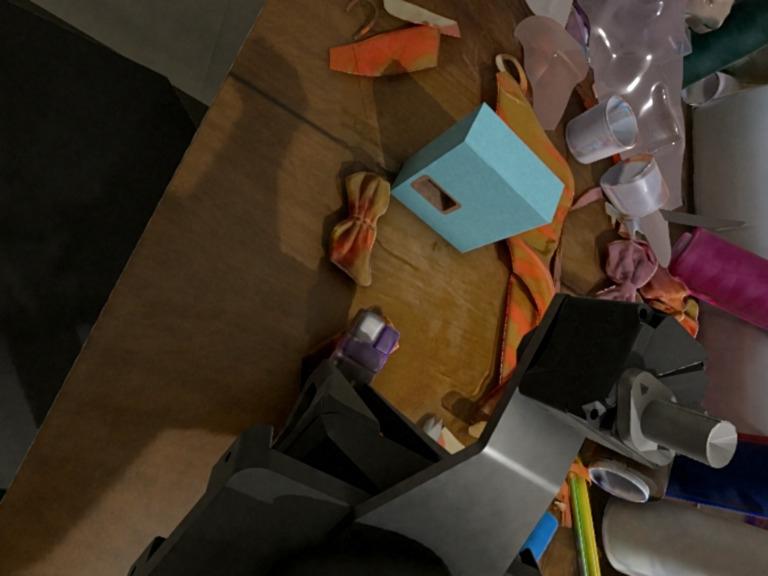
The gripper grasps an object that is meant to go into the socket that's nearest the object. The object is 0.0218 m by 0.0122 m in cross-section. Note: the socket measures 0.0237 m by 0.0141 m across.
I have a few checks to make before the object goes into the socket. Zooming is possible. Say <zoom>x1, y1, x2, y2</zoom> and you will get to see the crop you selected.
<zoom>280, 70, 650, 440</zoom>
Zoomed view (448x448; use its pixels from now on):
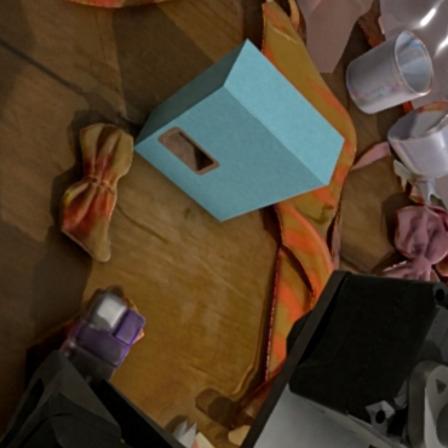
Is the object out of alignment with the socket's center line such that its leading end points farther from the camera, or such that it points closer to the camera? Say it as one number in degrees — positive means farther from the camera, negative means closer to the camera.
-16
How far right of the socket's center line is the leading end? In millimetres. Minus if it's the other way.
3.8
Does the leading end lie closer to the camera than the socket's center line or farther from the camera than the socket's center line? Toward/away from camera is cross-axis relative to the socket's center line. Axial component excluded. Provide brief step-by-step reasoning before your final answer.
Leading end at (122, 301), socket at (188, 151)
Gap along the axis ≈ 82.8 mm
Pushed straight in, it lands at (199, 147)
Its miss has a component of 8.7 px closer to the camera
Scale that way ≈ 1.35 px/mm
Offset = 8.7 / 1.35 = 6.4 mm
=> Closer
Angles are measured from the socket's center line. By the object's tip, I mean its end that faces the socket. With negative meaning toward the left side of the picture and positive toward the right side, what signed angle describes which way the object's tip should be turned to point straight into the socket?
-5°
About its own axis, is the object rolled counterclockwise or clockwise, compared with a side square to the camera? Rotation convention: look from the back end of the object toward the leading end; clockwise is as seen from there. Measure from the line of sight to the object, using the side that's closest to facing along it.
Clockwise
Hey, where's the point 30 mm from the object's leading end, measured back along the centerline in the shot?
(82, 367)
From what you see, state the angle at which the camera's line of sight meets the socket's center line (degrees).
53°
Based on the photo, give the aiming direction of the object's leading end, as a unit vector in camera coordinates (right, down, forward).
[0.52, -0.84, 0.12]
